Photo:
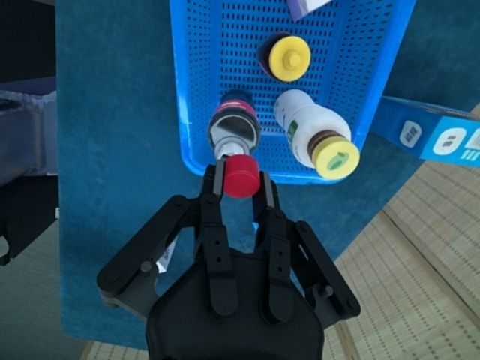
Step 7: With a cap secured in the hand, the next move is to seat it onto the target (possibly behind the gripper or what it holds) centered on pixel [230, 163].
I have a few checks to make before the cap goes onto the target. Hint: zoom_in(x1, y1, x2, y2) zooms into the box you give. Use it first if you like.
zoom_in(190, 120, 290, 220)
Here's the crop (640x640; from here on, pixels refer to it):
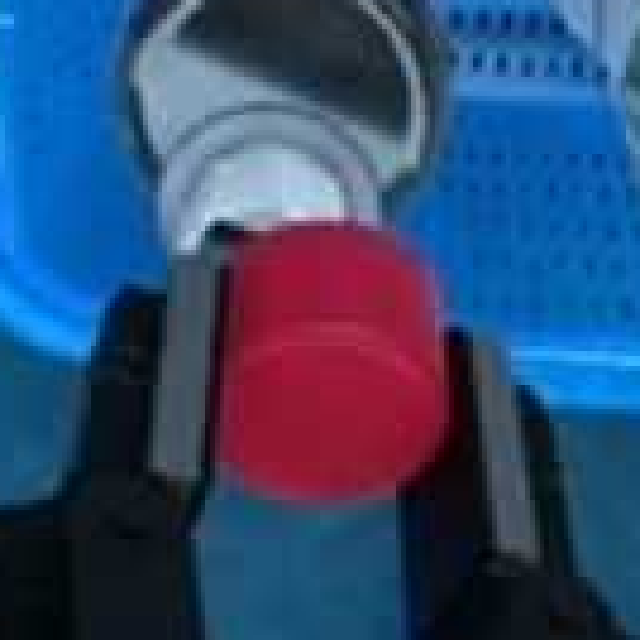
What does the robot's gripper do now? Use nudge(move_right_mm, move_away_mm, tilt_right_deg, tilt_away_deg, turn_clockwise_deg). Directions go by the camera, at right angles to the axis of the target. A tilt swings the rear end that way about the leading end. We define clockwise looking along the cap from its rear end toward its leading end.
nudge(-8.4, 1.1, -2, -14, 0)
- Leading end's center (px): (323, 311)
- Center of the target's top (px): (261, 281)
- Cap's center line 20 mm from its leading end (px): (323, 424)
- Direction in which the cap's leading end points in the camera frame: [0.00, -0.70, 0.71]
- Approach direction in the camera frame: [0.01, -0.51, 0.86]
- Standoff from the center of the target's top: 9.8 mm
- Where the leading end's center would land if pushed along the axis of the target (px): (323, 278)
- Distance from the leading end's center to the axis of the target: 8.4 mm
